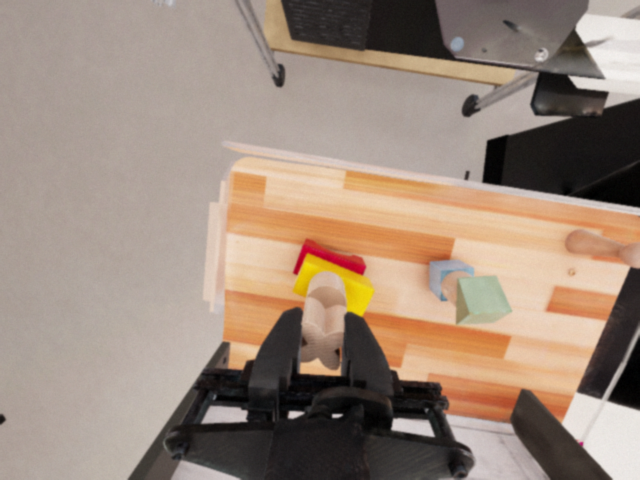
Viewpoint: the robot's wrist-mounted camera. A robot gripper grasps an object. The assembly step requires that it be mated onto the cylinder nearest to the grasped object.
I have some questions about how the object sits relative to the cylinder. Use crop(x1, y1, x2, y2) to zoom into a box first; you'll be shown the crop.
crop(260, 240, 380, 360)
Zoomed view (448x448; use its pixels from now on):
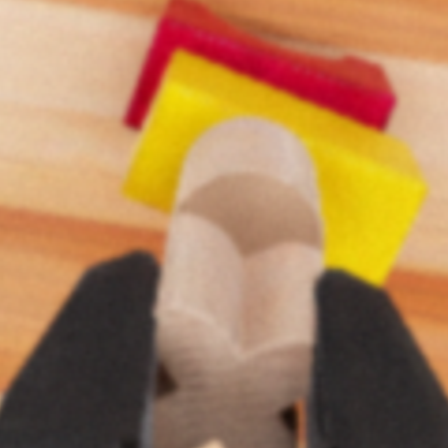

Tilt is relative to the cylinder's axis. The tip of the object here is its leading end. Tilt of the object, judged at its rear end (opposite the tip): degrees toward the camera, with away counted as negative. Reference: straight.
-5°

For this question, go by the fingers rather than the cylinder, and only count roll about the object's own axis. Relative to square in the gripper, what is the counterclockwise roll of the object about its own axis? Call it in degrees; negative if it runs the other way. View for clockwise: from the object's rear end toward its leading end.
-10

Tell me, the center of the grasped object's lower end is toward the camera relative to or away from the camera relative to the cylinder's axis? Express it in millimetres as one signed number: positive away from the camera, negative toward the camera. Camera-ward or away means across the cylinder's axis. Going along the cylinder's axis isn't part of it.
0

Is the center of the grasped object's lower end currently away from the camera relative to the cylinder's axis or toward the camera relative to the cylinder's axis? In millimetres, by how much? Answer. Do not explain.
0 mm

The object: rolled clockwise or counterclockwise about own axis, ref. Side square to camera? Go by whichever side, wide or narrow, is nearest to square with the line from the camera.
clockwise

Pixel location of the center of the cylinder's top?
[246, 243]

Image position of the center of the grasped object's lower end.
[232, 296]

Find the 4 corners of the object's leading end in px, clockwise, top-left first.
[173, 210], [328, 245], [287, 377], [140, 344]

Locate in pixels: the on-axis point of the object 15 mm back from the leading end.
[229, 355]

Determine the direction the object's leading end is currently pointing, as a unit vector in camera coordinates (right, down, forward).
[0.03, -0.29, 0.96]

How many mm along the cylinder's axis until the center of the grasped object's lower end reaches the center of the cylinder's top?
20 mm

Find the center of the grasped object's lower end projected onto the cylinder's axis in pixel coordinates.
[245, 298]

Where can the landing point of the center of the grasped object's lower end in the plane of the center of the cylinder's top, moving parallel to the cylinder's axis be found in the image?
[235, 241]

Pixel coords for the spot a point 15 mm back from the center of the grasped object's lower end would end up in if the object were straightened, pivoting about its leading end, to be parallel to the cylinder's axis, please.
[229, 347]
